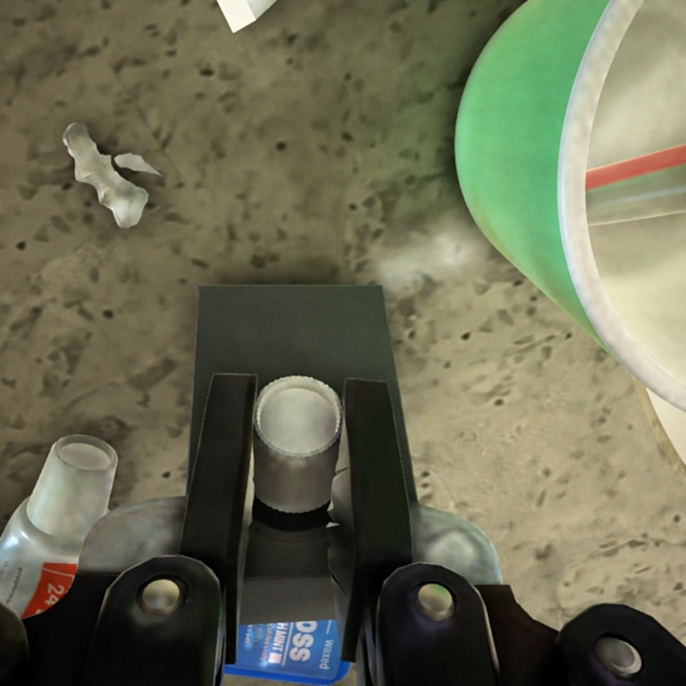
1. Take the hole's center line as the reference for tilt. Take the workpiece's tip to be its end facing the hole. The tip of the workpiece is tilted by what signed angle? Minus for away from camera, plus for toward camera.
-3°

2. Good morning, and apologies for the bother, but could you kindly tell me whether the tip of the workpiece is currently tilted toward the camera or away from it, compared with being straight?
Away

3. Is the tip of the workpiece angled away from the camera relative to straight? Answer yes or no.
yes
